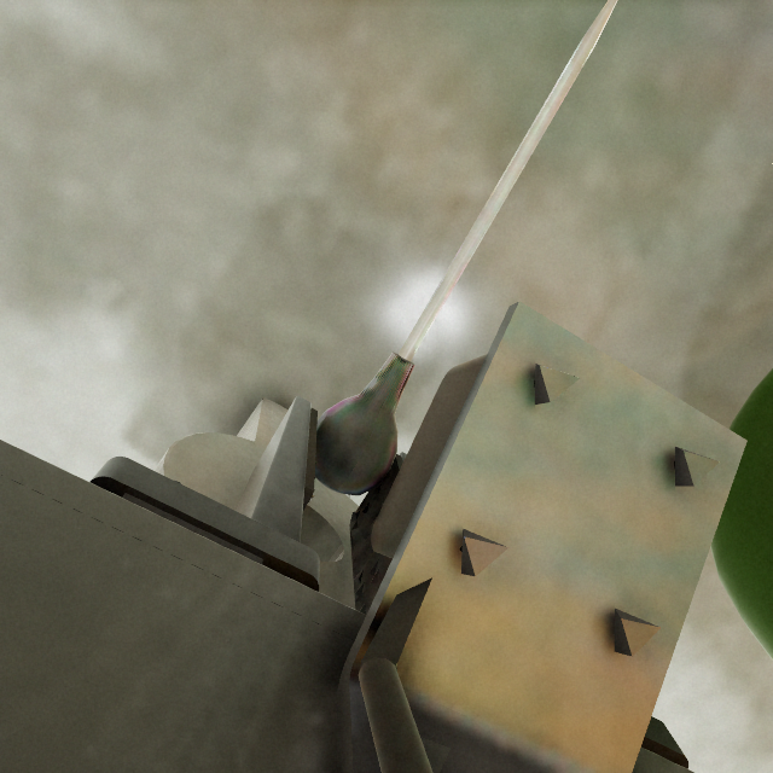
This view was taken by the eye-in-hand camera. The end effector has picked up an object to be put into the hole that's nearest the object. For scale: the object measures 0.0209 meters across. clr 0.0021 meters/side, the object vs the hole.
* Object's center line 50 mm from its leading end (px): (436, 303)
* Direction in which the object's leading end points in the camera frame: [-0.50, 0.85, 0.15]
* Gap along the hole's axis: 13 mm
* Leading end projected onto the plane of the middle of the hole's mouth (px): (298, 527)
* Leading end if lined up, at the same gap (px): (332, 483)
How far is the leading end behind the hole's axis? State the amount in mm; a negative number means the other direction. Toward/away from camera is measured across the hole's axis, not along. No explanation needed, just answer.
-2
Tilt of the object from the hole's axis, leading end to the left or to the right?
Right
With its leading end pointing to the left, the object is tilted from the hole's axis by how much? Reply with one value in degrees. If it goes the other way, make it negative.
-6
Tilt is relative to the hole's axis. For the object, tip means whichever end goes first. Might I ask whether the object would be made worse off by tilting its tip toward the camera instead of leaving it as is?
Yes
